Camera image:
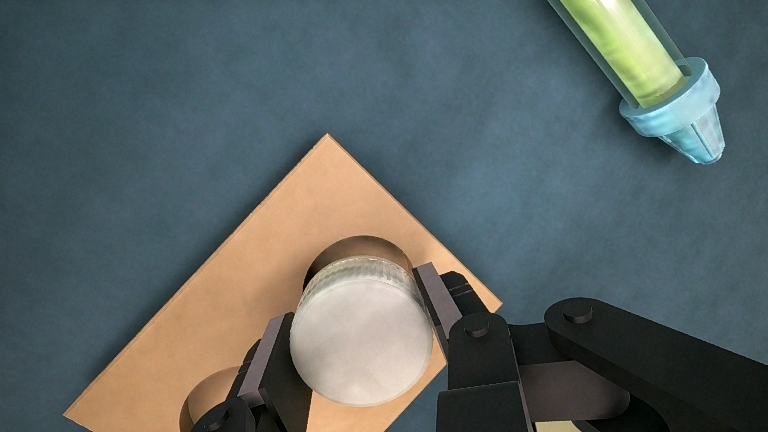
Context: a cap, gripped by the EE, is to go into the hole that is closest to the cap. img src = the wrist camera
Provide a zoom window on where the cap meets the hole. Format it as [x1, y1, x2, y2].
[250, 190, 470, 410]
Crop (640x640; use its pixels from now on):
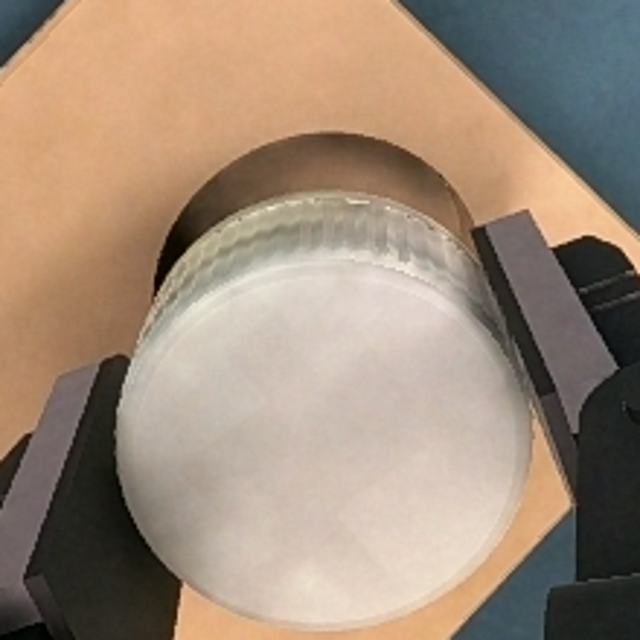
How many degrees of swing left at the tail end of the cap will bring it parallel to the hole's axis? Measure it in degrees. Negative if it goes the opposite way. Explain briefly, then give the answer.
Leading end at (328, 364)
10 mm back along its center line: (327, 409)
If it were straight, that would be at (342, 406)
The difference has a component of 15.7 px left
At about 9.81 px/mm, that's 15.7 / 9.81 = 1.6 mm
Its tail end leans asin(1.6 / 10) = 9° that way, so its leading end points right
=> -9
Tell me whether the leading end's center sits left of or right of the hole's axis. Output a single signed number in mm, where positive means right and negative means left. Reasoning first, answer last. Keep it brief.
Leading end at (328, 364), hole at (324, 295)
Gap along the axis ≈ 19.9 mm
Pushed straight in, it lands at (304, 297)
Its miss has a component of 19.4 px left
Scale that way ≈ 7.77 px/mm
Offset = 19.4 / 7.77 = 2.5 mm
=> -2.5
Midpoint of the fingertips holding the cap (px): (327, 387)
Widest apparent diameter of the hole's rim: 339 px
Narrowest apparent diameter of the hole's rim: 310 px
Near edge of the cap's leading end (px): (266, 198)
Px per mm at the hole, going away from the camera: 7.1
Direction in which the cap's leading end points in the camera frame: [-0.05, -0.20, 0.98]
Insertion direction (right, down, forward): [-0.21, -0.18, 0.96]
